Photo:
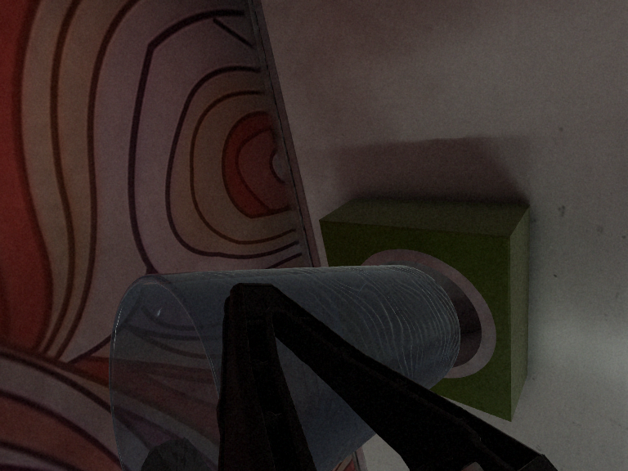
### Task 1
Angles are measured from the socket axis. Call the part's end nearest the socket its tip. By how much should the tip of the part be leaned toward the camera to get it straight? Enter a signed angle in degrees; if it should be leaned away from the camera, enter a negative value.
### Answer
17°
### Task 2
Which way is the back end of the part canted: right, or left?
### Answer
It's canted left.
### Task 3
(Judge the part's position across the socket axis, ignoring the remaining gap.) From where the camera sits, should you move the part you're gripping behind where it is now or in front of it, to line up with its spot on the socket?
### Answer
Behind
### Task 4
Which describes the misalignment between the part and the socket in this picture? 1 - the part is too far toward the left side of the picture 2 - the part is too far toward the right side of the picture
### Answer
1
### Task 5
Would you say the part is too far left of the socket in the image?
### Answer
Yes
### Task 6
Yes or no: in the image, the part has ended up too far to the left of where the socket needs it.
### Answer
Yes
